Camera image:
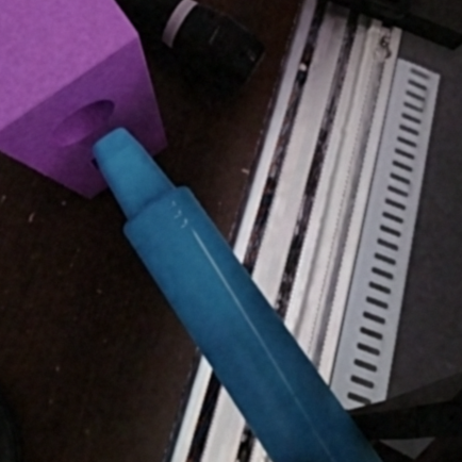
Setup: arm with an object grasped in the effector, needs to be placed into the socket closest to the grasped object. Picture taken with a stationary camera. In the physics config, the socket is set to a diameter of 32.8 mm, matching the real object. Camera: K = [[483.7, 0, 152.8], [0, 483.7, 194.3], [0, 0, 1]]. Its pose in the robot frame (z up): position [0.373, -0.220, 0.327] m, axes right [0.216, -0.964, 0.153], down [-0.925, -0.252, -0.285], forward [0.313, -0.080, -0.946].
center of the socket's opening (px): [82, 124]
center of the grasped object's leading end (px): [108, 139]
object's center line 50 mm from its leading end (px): [174, 237]
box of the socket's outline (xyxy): [49, 99, 114, 146]
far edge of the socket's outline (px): [90, 134]
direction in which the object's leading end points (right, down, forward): [-0.55, -0.81, 0.18]
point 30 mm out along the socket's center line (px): [120, 180]
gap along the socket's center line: 13 mm
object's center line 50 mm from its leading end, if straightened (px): [174, 237]
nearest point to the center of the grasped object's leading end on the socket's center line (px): [98, 148]
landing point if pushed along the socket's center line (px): [91, 114]

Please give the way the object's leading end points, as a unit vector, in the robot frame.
[0.69, 0.72, -0.02]

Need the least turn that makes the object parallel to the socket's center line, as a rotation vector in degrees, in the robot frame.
[1, -1, 0]

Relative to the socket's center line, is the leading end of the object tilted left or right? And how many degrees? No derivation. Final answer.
0.0°

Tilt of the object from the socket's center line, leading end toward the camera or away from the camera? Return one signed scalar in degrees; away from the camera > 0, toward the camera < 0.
+1.1

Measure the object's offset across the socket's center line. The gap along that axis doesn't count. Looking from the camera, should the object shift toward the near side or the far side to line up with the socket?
Far side

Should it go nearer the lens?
No
